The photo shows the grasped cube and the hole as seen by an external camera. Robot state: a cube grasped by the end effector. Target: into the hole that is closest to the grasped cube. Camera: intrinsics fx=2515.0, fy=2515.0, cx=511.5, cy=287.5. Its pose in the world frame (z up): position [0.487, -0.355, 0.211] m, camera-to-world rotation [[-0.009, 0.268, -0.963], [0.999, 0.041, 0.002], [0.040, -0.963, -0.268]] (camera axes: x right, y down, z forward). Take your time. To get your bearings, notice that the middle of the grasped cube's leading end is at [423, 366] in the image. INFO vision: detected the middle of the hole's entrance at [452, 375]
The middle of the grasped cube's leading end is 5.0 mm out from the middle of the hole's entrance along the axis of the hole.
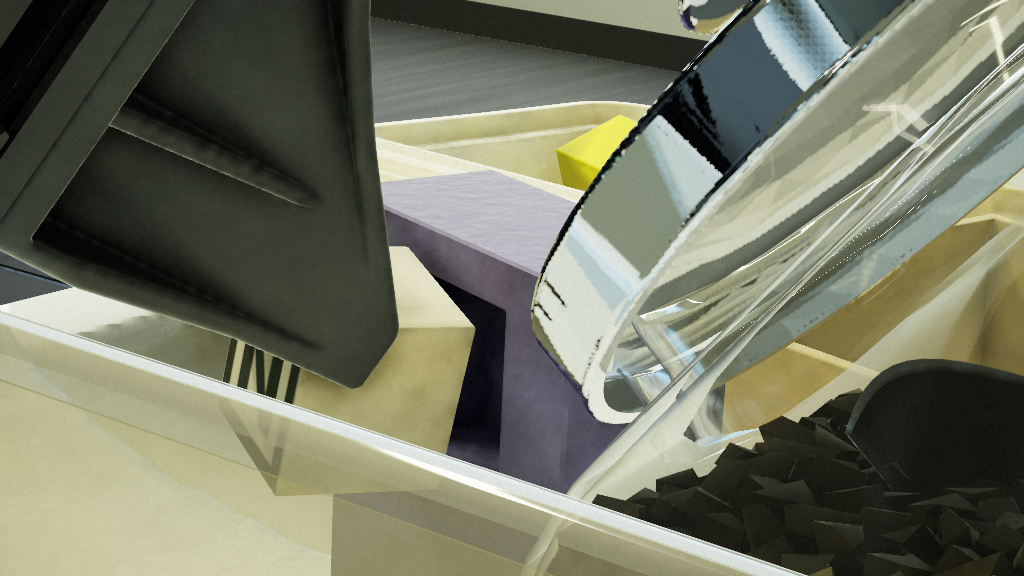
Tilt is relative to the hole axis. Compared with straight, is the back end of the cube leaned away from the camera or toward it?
Away from the camera
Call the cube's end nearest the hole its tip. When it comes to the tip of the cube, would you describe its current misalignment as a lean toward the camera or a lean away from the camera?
Toward
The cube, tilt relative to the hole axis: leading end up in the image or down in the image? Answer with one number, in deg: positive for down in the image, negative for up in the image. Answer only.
7
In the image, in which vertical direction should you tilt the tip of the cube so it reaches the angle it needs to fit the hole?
Up
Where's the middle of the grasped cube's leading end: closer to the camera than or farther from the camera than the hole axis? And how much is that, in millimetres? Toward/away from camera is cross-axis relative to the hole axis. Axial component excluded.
Farther, 0.5 mm
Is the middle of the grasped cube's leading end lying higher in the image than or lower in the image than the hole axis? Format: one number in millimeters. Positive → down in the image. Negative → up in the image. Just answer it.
-2.3
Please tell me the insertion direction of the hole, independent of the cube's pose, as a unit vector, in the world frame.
[-0.57, 0.82, 0.00]
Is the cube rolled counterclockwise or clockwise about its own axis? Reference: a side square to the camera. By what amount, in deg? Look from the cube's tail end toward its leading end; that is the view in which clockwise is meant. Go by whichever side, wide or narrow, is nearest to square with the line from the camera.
Clockwise, 29°
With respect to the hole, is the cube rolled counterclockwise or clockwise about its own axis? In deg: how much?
Clockwise, 12°
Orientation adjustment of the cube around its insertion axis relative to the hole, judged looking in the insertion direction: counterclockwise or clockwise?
counterclockwise
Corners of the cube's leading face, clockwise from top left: [408, 245], [477, 326], [438, 490], [373, 403]
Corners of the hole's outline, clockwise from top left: [408, 263], [506, 309], [497, 492], [402, 437]
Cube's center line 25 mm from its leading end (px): [285, 368]
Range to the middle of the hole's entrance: 42.5 cm
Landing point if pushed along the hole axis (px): [448, 362]
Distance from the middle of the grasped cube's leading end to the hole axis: 2.3 mm
